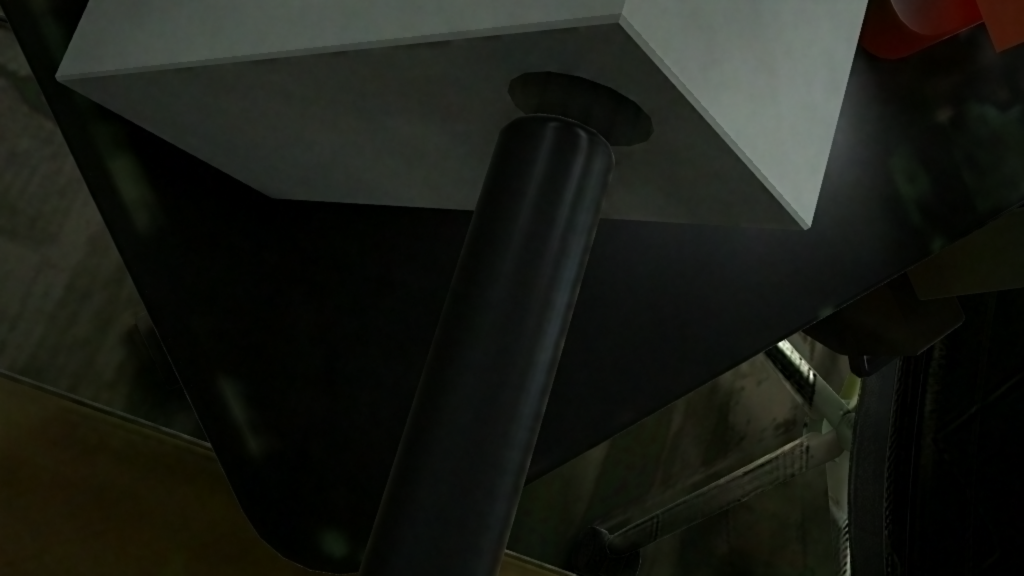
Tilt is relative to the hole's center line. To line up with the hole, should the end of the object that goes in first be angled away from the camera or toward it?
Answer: toward
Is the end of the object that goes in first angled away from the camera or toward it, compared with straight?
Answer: away
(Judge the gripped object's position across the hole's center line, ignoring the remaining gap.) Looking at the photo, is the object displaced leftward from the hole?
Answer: Yes
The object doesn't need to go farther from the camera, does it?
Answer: Yes, it does.
